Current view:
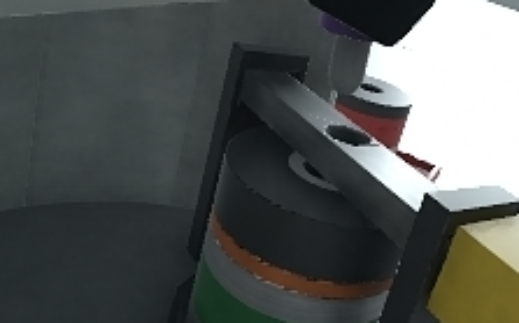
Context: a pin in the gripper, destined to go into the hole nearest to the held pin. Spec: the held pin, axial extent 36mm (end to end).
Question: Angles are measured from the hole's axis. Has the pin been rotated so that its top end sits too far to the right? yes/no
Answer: no
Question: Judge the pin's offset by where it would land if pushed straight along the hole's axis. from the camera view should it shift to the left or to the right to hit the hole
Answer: to the right
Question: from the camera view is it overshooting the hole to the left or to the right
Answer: to the left
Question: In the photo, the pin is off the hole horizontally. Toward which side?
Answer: The left side
